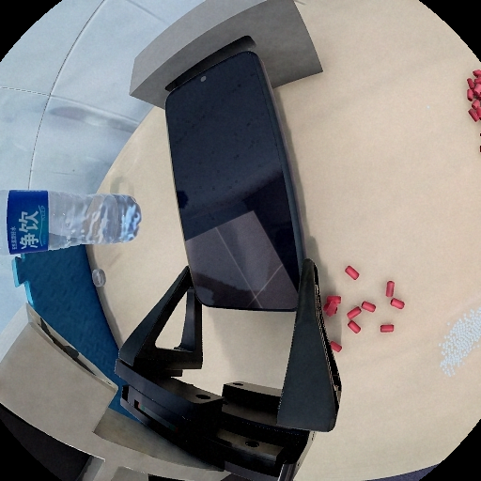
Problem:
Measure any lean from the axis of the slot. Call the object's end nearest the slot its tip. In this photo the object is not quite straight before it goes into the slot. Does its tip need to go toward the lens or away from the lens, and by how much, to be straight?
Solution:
Away from the lens, 7°
